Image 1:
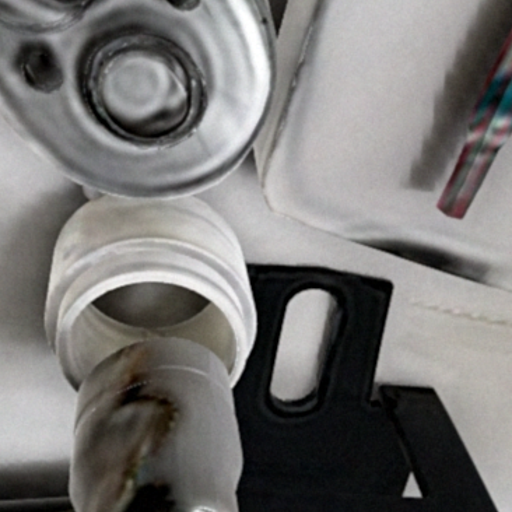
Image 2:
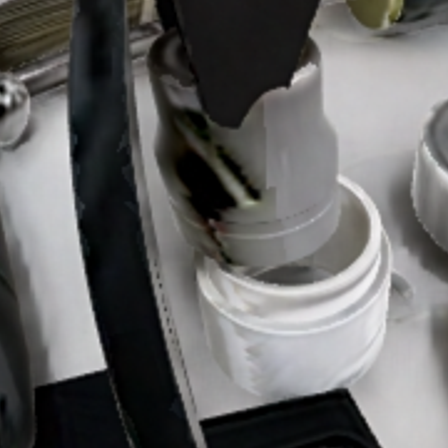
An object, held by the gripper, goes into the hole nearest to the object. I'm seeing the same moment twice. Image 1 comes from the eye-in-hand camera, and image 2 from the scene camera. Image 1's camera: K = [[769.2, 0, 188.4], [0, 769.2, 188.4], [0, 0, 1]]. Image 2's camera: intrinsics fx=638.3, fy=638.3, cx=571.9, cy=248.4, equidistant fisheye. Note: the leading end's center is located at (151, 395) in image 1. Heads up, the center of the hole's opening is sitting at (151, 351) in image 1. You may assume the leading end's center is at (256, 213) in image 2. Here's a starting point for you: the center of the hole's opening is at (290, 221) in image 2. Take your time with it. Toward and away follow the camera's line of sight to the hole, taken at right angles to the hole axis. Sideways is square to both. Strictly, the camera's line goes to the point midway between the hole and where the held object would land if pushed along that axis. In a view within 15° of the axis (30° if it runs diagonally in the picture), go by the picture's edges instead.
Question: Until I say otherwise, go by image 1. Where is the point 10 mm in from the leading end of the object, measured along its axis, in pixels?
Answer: (154, 459)

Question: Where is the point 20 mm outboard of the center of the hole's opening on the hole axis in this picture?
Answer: (159, 472)

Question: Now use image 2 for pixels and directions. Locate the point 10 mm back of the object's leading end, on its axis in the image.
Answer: (249, 146)

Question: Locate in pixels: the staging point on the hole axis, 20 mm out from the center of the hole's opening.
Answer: (298, 80)

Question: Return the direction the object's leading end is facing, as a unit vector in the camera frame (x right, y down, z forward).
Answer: [-0.25, 0.70, 0.67]

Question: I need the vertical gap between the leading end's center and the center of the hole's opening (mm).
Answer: 2.7 mm

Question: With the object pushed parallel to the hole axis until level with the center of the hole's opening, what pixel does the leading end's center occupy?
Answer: (256, 230)

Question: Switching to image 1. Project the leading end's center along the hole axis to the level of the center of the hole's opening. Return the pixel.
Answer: (150, 381)

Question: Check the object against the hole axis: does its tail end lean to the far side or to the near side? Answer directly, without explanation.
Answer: Far side

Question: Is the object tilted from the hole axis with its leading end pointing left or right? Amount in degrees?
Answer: Right, 0.4°

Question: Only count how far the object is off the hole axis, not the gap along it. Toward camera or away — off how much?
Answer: 4.6 mm away from the camera.

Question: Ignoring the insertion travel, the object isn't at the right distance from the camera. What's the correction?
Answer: Bring it closer to the camera.

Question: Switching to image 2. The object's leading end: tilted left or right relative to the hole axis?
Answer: Right

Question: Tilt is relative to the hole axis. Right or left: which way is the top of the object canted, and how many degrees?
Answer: Left, 3.8 degrees
